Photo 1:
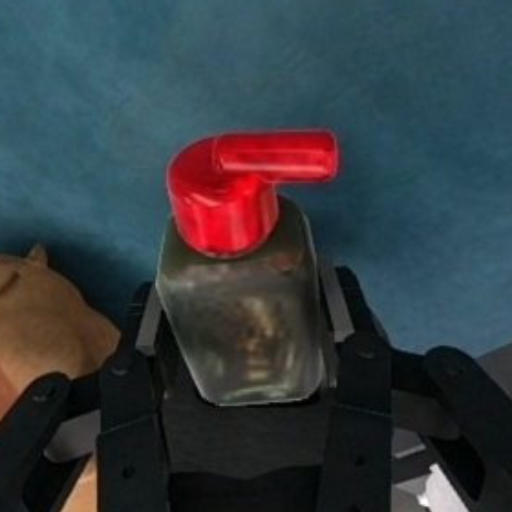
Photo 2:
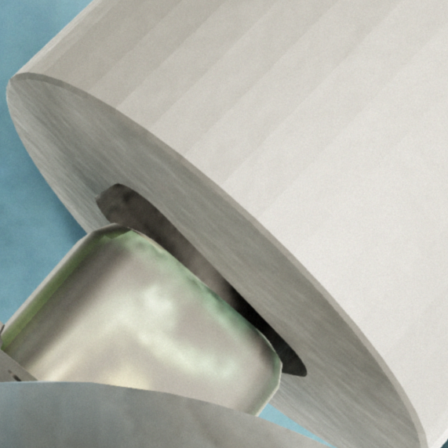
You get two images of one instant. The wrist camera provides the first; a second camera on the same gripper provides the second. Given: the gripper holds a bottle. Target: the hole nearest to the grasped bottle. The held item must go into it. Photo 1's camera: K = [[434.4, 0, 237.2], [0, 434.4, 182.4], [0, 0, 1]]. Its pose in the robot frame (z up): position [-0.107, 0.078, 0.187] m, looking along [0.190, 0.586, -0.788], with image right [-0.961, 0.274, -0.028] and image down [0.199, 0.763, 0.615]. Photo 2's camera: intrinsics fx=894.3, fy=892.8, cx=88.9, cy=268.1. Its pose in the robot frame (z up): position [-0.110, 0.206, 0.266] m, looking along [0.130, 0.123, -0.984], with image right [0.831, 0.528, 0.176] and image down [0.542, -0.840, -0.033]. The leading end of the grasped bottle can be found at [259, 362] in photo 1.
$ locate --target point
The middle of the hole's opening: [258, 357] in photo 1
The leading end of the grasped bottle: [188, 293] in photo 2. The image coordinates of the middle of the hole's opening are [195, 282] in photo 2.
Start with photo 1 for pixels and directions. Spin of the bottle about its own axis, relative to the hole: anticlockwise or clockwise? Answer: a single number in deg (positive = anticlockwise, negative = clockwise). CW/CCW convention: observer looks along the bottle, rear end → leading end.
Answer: 2.2
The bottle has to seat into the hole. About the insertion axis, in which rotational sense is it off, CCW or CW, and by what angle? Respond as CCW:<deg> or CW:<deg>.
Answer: CCW:2.2
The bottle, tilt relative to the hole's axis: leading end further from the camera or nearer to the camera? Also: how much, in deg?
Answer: further, 1.3°
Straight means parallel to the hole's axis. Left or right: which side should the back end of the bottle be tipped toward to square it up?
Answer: Right
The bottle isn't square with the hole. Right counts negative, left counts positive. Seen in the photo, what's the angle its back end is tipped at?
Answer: 4.7°
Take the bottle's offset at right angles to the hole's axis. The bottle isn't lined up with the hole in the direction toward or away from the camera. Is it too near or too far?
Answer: Too near
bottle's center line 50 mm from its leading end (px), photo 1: [242, 282]
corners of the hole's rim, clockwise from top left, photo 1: [199, 317], [318, 315], [330, 407], [188, 407]
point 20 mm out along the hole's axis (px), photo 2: [127, 353]
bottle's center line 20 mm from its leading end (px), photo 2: [124, 372]
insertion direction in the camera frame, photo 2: [0.70, -0.70, 0.15]
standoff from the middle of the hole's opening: 3 mm
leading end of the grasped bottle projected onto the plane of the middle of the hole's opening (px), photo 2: [200, 281]
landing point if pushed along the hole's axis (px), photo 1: [259, 366]
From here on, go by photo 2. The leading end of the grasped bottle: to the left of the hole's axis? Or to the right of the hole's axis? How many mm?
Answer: 0 mm
